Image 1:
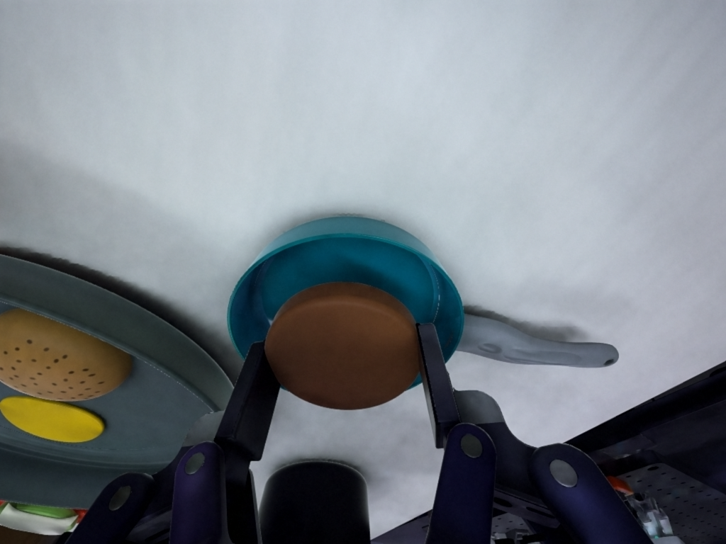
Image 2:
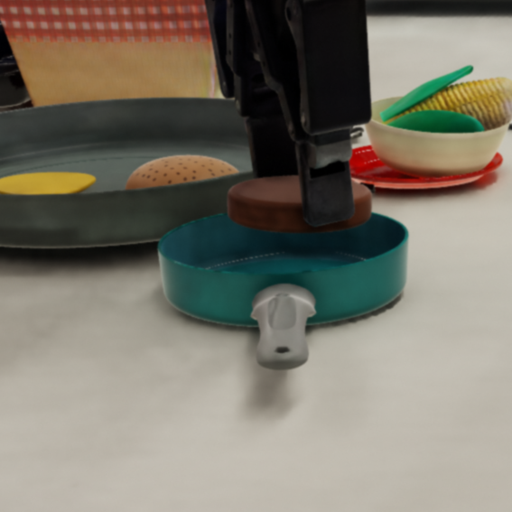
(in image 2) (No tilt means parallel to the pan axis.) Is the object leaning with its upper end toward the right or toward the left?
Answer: Its upper end is leaning toward the right.
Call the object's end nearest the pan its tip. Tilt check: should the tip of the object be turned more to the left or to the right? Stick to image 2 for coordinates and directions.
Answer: right
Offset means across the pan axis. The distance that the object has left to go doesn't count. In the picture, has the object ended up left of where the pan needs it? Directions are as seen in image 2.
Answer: No
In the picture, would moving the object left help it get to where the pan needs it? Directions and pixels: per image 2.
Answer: Yes
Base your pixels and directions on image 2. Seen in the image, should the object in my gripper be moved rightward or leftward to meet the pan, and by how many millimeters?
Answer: Leftward, 8 mm
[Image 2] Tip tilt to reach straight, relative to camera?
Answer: 2° away from the camera.
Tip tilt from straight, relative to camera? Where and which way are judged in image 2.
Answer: 2° toward the camera.
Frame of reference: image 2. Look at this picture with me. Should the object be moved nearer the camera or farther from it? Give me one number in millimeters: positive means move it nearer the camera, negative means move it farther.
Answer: +2 mm
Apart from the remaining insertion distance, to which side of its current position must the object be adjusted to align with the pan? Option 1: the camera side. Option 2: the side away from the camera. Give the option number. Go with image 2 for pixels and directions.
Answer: 1
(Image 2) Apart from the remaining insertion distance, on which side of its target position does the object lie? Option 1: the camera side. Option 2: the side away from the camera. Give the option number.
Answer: 2
